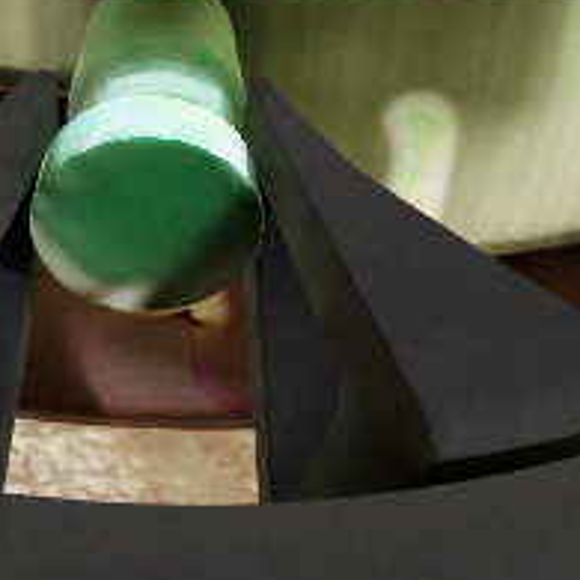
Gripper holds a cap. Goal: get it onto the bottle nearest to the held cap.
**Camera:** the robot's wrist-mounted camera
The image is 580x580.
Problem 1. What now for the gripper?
Shift the cap 1.0 mm to the right and 2.1 mm further from the camera. Then push it straight on.
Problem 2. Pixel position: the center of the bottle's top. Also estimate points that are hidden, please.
(155, 161)
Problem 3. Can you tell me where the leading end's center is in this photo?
(147, 185)
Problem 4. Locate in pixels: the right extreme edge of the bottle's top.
(239, 163)
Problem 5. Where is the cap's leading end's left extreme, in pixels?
(40, 179)
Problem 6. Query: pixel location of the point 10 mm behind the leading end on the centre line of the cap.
(146, 229)
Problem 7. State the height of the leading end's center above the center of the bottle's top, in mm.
9.4 mm
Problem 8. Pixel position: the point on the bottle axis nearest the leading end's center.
(154, 197)
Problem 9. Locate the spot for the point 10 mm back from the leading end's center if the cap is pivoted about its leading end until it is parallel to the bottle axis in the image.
(145, 229)
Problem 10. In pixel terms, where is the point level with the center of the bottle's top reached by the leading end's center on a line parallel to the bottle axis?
(149, 149)
